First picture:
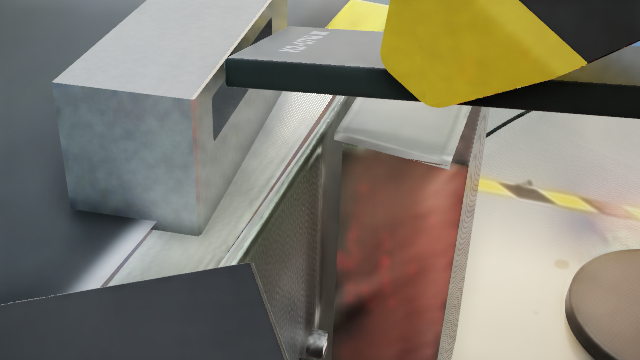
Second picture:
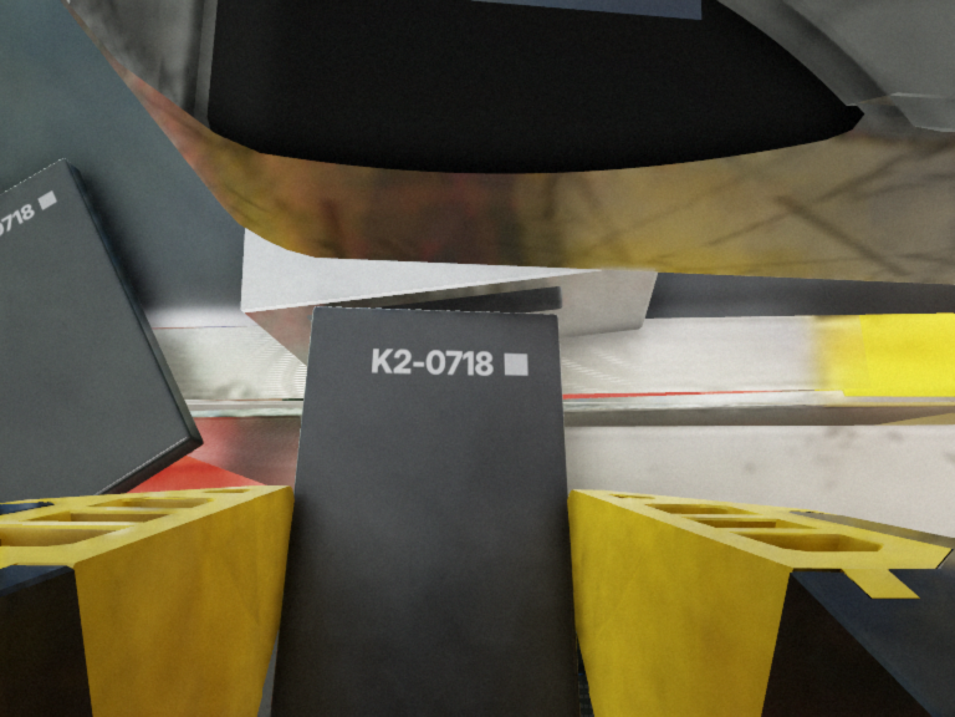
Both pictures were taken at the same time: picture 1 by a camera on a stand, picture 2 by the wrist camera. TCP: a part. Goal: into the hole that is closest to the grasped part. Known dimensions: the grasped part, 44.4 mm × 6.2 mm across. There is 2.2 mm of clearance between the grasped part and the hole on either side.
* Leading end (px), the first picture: [259, 53]
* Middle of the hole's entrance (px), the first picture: [245, 73]
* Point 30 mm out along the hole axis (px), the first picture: [372, 88]
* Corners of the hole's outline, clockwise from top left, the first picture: [271, 15], [271, 54], [213, 142], [211, 97]
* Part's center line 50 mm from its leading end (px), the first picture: [478, 68]
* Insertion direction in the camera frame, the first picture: [-0.98, -0.13, 0.16]
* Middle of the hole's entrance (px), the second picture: [436, 312]
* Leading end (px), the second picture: [437, 316]
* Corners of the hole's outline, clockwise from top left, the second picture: [304, 315], [562, 285], [562, 308], [323, 335]
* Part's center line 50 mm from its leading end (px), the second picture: [430, 604]
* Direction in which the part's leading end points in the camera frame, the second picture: [0.00, -0.92, 0.40]
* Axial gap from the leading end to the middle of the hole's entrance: 3.1 mm
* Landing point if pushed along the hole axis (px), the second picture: [436, 301]
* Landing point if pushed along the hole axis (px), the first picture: [246, 52]
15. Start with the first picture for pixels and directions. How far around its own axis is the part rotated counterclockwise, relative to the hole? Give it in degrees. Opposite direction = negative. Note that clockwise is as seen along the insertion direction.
-12
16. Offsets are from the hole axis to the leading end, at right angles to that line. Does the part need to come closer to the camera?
No.
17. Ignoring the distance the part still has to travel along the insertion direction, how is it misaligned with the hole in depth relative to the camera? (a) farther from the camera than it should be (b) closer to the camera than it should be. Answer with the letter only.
b
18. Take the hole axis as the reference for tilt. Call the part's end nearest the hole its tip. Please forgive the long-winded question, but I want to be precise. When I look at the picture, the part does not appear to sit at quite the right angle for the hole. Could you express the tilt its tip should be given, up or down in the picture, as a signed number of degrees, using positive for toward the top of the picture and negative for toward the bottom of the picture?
+2°
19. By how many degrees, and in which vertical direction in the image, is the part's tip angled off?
2° down
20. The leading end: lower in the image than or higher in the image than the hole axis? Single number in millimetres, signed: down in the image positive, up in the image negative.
-4.9
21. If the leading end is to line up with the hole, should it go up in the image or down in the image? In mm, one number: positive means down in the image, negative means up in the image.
4.9
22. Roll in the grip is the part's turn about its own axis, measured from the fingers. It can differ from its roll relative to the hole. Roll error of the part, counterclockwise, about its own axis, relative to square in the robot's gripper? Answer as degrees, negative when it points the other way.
1
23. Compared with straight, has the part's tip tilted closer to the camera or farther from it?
Farther from the camera.
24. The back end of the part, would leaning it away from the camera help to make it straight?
Yes
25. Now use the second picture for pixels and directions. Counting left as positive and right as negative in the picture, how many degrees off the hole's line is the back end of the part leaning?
4°
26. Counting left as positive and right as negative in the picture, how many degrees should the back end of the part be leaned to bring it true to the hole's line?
-4°
